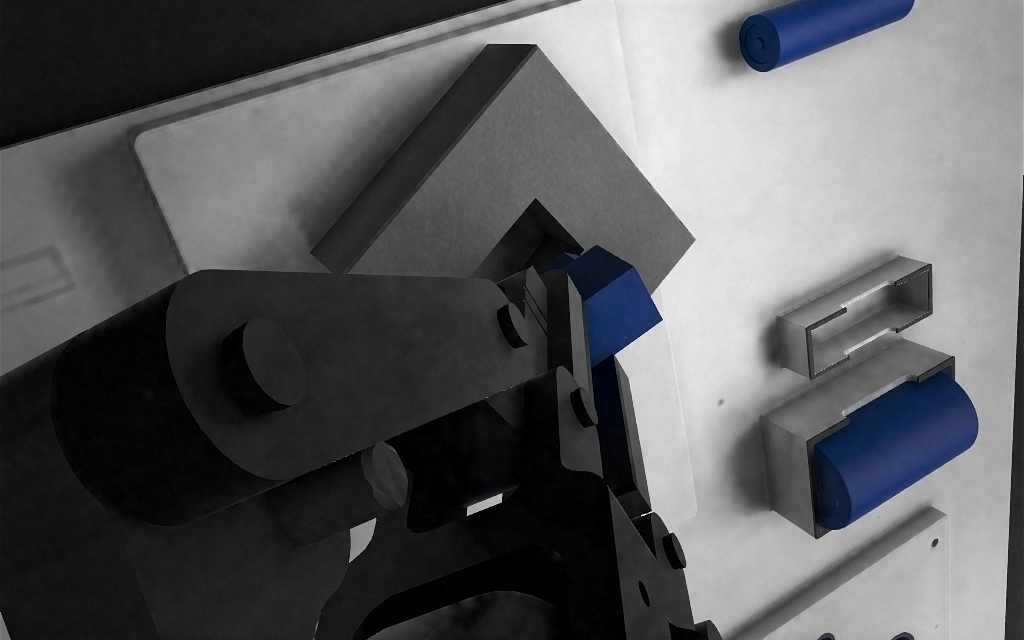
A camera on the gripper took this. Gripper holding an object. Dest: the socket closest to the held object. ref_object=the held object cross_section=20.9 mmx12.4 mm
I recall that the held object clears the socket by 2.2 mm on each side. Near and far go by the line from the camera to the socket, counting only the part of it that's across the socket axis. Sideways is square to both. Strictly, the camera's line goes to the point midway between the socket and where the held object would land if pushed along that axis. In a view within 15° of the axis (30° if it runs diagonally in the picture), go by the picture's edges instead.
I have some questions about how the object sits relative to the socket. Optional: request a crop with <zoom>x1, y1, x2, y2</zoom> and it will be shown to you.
<zoom>420, 90, 750, 420</zoom>
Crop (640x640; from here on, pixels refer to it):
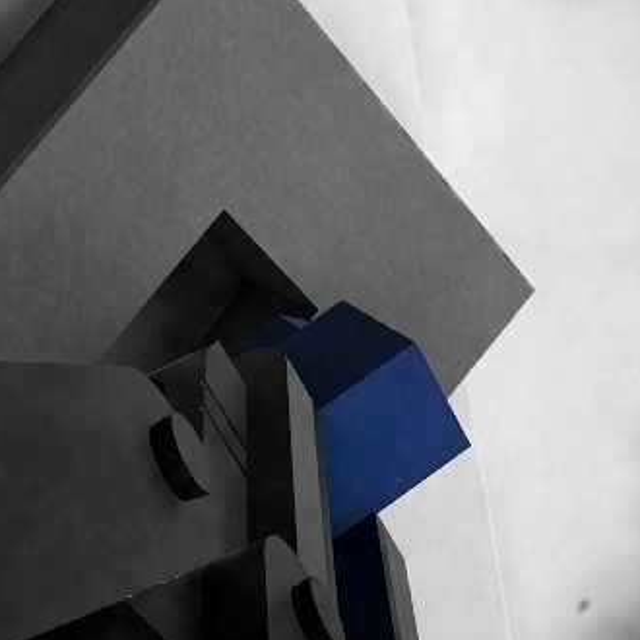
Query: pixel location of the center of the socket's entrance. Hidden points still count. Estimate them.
[196, 352]
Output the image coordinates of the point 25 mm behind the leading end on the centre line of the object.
[348, 457]
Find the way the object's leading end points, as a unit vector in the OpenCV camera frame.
[-0.32, -0.32, 0.89]
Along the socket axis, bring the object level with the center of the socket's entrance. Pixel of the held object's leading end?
[235, 372]
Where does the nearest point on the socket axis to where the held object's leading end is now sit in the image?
[210, 359]
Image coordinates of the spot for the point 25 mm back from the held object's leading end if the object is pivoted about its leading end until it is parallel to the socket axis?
[382, 448]
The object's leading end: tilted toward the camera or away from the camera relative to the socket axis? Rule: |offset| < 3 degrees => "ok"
away
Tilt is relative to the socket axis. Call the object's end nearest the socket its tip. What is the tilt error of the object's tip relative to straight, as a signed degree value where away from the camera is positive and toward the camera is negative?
+7°
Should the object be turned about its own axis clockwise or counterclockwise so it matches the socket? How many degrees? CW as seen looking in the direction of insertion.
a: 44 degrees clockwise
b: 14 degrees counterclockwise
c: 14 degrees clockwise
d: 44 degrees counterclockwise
b
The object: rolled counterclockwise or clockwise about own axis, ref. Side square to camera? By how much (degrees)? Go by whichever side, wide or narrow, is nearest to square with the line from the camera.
clockwise, 18 degrees
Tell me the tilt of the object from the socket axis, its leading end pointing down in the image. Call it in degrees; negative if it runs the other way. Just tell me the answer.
-5
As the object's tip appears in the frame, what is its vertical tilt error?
Tip tilted up
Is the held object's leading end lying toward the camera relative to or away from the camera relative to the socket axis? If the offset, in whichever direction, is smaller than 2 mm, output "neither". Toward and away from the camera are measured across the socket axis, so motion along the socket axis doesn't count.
away
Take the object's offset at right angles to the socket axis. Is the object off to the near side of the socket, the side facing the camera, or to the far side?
far
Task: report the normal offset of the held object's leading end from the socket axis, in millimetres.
5.4 mm
